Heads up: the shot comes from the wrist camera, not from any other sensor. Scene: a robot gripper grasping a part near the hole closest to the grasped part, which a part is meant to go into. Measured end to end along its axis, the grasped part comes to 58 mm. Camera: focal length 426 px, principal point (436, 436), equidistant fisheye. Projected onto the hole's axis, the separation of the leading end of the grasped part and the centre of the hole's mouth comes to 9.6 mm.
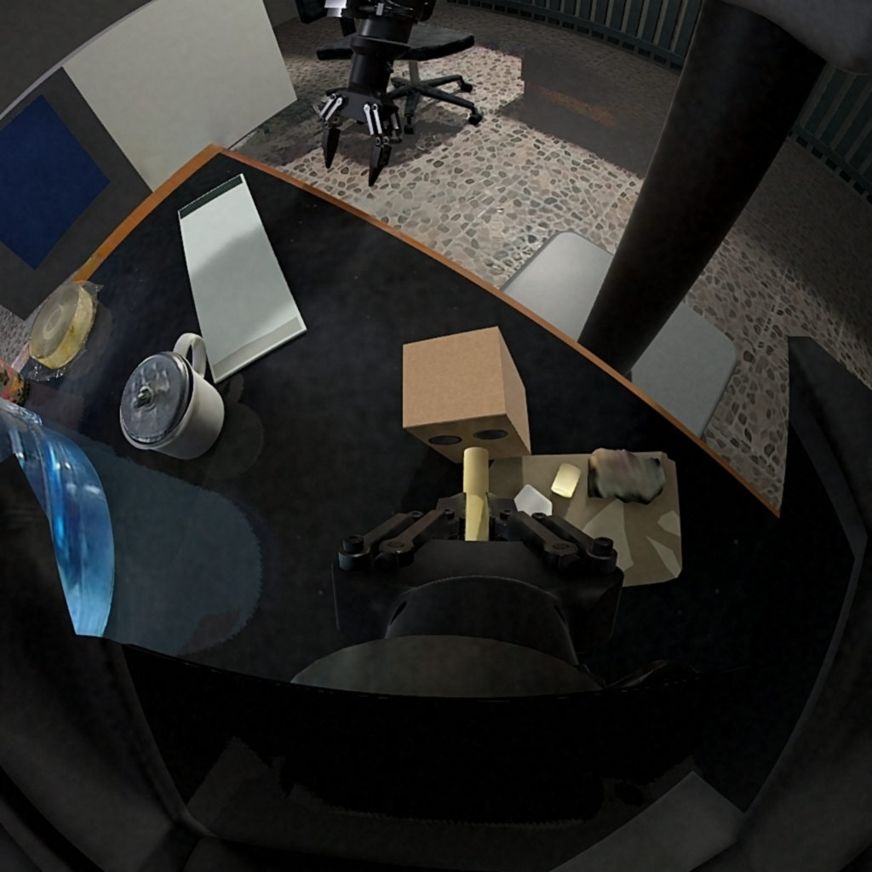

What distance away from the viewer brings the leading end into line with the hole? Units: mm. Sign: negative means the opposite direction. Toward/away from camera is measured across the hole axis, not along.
-0.2
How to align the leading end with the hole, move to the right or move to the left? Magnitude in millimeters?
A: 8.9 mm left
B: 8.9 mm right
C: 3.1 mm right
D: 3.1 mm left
B
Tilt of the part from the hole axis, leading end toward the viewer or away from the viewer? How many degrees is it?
away, 8°
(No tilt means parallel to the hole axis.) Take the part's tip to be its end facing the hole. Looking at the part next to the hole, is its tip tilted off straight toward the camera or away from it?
Its tip is tilted off away from the camera.
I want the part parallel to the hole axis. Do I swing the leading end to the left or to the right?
left
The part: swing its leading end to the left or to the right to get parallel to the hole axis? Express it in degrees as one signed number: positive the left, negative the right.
3
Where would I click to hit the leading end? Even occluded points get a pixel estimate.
(476, 451)
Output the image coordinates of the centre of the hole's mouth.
(490, 434)
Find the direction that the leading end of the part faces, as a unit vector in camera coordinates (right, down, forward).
[0.04, -0.91, 0.40]
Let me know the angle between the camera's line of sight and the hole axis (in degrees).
73°
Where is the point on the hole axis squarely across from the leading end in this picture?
(491, 450)
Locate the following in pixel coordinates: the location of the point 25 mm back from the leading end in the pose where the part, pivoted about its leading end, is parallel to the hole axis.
(478, 494)
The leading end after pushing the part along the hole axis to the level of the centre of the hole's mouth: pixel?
(475, 435)
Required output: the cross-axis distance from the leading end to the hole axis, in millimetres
8.9 mm
